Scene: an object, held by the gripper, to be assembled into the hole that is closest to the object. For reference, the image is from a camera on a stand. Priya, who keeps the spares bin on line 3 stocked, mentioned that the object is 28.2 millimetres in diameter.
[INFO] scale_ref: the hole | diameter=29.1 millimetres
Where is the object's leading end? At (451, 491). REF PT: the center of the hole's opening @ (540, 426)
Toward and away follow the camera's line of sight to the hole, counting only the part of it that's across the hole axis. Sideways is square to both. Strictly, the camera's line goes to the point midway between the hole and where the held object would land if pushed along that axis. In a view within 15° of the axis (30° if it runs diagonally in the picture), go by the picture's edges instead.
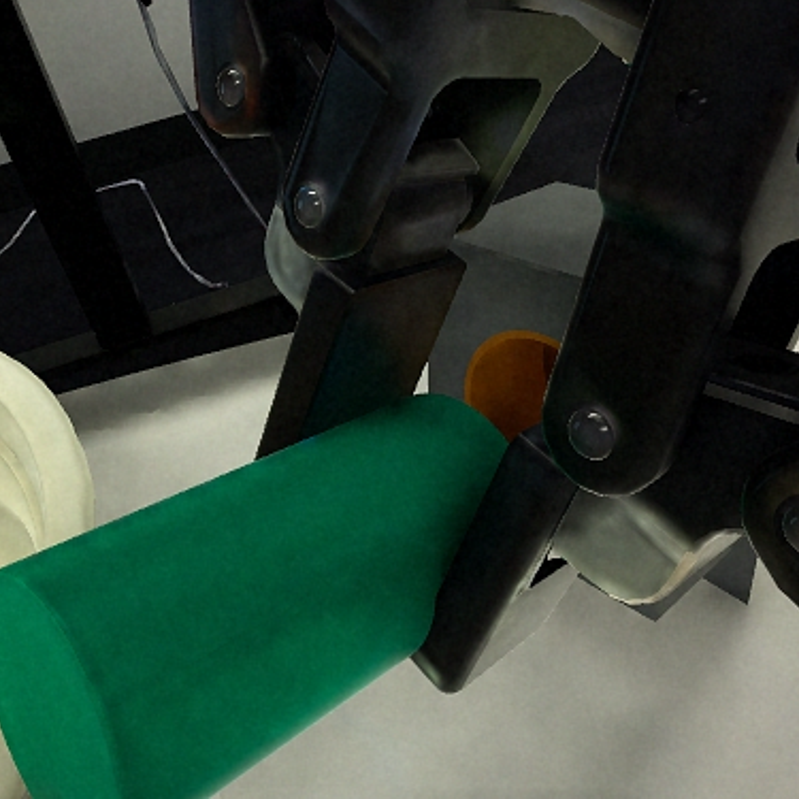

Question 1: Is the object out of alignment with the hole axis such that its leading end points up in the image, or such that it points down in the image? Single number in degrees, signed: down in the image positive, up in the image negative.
2

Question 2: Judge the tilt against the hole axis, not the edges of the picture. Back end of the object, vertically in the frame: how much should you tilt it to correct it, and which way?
2°, down

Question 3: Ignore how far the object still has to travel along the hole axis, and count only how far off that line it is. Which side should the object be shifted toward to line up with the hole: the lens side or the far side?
the far side

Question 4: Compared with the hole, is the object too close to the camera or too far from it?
Too close

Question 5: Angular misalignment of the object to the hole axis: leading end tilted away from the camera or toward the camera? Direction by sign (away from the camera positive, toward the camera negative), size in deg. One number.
7

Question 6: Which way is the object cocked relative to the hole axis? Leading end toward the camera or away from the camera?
away

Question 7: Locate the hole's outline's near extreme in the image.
(600, 388)

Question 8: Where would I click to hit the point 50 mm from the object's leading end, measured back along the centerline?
(131, 668)

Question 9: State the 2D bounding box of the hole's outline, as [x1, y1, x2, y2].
[469, 338, 623, 513]

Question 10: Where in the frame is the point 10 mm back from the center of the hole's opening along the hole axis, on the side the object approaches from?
(499, 452)

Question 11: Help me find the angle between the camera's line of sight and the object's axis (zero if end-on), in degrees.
47°

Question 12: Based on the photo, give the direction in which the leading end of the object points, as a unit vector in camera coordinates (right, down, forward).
[0.71, -0.20, 0.67]

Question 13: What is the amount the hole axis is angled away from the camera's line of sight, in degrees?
47°

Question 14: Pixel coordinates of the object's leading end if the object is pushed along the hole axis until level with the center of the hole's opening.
(557, 424)
